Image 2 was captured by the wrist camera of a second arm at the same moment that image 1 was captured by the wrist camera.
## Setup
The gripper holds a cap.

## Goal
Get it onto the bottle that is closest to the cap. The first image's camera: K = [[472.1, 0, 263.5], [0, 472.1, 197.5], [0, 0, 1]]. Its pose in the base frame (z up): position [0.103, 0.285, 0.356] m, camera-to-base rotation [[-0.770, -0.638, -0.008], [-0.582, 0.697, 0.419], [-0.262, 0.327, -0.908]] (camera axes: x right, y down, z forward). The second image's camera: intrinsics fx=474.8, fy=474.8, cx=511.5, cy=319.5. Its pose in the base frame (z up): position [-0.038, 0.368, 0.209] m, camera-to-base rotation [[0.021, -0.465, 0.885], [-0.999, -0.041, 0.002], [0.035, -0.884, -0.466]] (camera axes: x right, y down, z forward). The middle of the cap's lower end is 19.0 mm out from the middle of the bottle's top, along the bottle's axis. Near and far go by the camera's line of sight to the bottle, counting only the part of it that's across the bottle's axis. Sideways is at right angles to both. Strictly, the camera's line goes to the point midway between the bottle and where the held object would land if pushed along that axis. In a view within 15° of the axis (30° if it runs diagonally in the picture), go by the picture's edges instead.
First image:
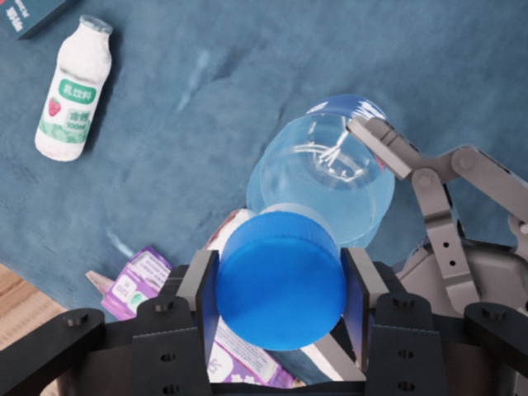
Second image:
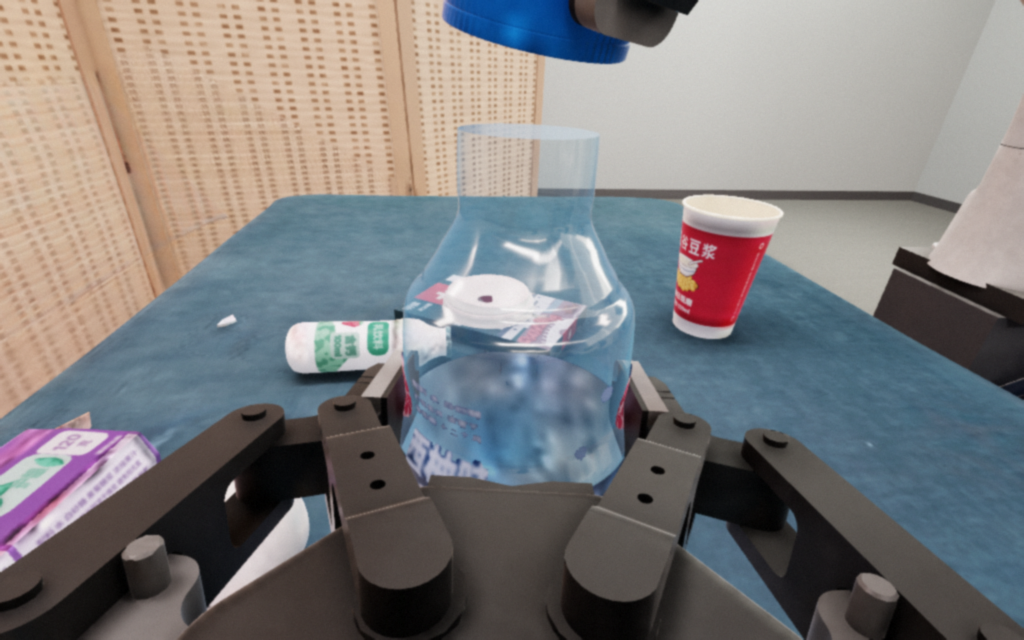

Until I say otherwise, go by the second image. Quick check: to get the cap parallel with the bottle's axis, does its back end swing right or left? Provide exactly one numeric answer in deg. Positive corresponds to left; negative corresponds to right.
9.2

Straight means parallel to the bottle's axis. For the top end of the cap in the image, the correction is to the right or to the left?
left

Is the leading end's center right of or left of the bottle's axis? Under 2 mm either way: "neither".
neither

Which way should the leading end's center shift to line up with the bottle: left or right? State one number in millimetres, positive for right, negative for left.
-1

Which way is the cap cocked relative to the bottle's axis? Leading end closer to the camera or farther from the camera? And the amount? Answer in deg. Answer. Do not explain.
11.0° farther

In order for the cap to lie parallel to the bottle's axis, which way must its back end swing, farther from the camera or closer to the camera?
Farther

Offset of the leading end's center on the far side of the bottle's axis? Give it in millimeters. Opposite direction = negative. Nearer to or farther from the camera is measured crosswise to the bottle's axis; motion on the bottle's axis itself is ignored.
0
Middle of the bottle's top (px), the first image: x=291, y=244
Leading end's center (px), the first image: x=279, y=266
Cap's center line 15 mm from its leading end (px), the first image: x=280, y=288
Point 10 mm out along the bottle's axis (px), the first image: x=285, y=256
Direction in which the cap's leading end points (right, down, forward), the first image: [0.02, -0.33, 0.94]
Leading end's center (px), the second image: x=535, y=36
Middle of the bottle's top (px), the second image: x=528, y=129
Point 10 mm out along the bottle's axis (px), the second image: x=530, y=82
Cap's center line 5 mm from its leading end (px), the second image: x=540, y=10
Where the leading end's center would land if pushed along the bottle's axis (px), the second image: x=530, y=129
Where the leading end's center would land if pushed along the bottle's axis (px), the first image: x=291, y=243
